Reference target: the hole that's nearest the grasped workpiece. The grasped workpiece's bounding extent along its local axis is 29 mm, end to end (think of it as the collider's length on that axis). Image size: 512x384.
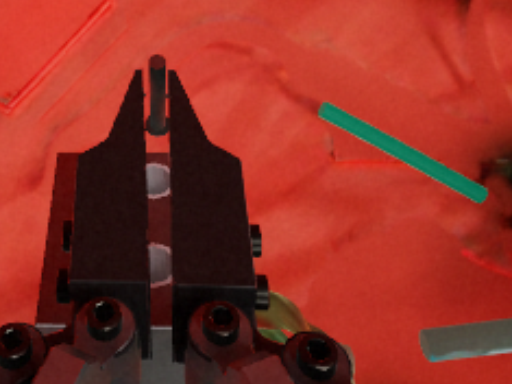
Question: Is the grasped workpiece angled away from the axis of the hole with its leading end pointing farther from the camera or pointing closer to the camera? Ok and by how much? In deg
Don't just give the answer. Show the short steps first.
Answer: If it were straight, the grasped workpiece would be seen about 44° from end-on
It's seen about 30° from end-on
Its rear end leans 44 - 30 = 14° closer to the camera, so its leading end points farther from the camera
So: farther, 14°
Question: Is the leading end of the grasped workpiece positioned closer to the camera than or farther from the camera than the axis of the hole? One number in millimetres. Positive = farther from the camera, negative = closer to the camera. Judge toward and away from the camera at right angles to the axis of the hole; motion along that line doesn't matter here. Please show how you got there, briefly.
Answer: Leading end at (157, 128), hole at (153, 180)
Gap along the axis ≈ 19.0 mm
Pushed straight in, it lands at (159, 181)
Its miss has a component of 0.7 px closer to the camera
Scale that way ≈ 3.07 px/mm
Offset = 0.7 / 3.07 = 0.2 mm
So: -0.2
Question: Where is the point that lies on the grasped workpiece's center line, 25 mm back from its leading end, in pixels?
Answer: (157, 71)
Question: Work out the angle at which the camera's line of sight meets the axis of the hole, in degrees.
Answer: 41°
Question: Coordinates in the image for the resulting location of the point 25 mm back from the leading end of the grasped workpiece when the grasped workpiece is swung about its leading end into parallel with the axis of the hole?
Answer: (155, 50)
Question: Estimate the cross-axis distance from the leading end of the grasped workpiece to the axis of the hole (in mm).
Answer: 1.6 mm
